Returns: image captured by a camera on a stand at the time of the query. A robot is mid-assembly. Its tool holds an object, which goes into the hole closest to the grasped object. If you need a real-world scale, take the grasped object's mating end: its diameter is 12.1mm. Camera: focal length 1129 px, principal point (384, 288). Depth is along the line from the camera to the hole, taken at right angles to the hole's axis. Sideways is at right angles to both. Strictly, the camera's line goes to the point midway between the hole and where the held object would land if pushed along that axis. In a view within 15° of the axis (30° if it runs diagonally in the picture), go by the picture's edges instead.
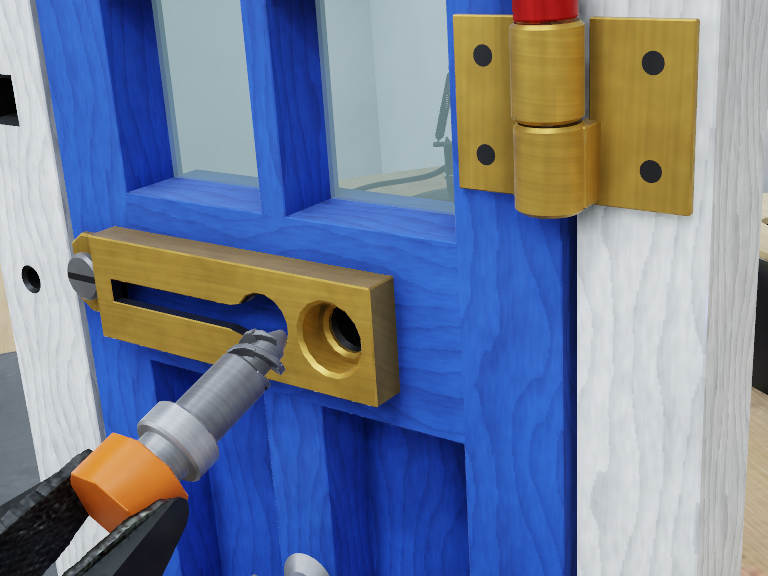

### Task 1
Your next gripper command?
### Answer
Tilt the object's back end 16° toward the top of the picture and 15° nearer to the camera, pivoting on its leading end. Shift the object 6.3 mm toward the bottom of the picture and 6.5 mm further from the camera. Then guide it straight in.
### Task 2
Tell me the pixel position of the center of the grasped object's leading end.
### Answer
(283, 332)
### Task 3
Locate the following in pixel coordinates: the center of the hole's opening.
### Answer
(329, 339)
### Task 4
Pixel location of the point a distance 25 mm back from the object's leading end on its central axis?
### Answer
(209, 409)
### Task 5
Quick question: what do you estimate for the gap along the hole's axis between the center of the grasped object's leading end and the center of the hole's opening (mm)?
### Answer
18.2 mm
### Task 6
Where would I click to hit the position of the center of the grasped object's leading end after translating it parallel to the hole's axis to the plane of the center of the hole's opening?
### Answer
(334, 306)
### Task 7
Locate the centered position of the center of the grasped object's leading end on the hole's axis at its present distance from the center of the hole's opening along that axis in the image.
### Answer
(279, 367)
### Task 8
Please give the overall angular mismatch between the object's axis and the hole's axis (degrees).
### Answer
22°
